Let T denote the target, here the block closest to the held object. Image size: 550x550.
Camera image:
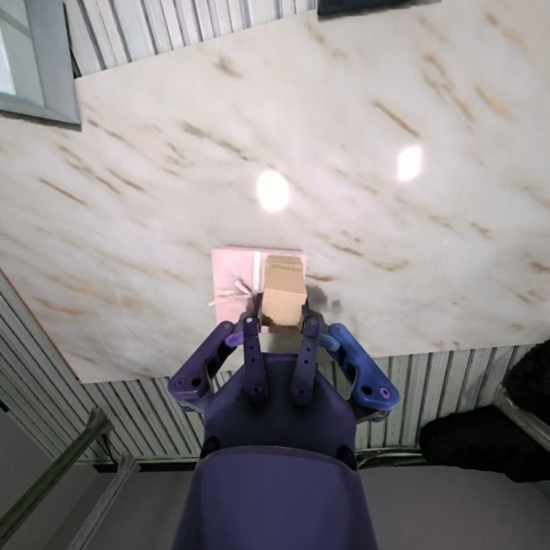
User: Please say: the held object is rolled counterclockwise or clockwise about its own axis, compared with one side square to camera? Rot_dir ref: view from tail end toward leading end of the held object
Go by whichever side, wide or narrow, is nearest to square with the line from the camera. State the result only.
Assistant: clockwise
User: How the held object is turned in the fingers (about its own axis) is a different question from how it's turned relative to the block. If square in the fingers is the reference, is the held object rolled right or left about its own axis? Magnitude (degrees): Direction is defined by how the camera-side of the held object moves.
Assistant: 10 deg right
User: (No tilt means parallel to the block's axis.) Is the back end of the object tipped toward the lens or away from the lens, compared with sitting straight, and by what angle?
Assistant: Away from the lens, 10°
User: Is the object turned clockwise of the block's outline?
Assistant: Yes.
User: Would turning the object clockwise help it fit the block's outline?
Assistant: No.
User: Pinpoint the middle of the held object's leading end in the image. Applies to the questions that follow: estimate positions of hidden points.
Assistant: [282, 285]
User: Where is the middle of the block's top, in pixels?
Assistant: [282, 283]
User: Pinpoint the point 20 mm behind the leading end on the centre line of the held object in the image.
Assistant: [282, 295]
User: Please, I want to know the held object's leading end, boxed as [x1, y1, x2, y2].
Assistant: [264, 266, 302, 303]
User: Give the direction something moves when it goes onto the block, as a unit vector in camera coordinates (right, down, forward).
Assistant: [0.05, -0.32, 0.95]
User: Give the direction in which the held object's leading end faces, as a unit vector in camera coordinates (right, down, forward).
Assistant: [0.06, -0.48, 0.88]
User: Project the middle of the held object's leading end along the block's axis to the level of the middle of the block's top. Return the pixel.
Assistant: [282, 283]
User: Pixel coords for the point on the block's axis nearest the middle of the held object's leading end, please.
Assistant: [282, 285]
